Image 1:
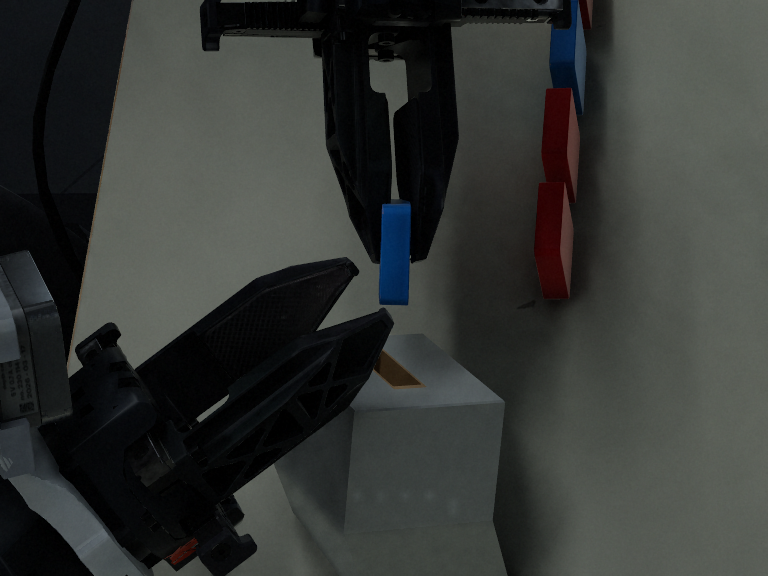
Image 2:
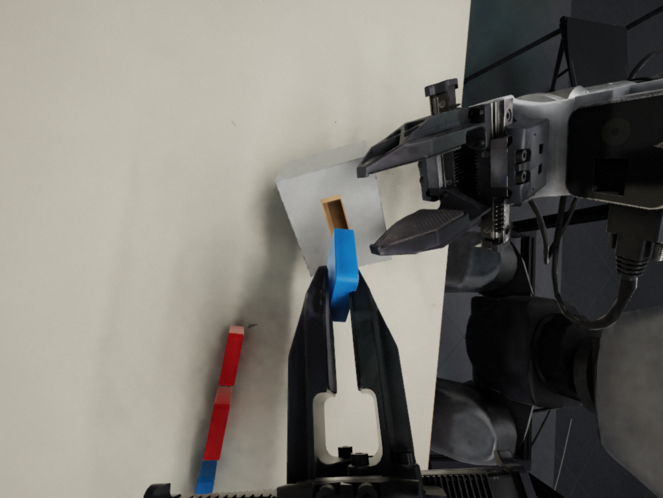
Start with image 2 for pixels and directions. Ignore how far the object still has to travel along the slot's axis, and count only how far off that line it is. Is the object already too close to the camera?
No
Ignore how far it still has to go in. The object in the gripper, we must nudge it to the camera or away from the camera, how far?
To the camera, 2.2 mm.
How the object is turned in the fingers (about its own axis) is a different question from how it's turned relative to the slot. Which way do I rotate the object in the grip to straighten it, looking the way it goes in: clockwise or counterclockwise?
counterclockwise
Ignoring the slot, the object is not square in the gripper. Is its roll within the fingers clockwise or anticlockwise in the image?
Clockwise
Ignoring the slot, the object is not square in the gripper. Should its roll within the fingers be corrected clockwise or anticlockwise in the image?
Anticlockwise
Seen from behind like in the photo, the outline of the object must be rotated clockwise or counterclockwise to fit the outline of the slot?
counterclockwise
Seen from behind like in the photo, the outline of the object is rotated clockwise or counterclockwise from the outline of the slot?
clockwise
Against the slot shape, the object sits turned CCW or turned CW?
CW
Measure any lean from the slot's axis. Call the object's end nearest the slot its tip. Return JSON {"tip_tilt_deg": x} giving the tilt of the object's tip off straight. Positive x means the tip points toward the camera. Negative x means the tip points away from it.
{"tip_tilt_deg": 12.4}
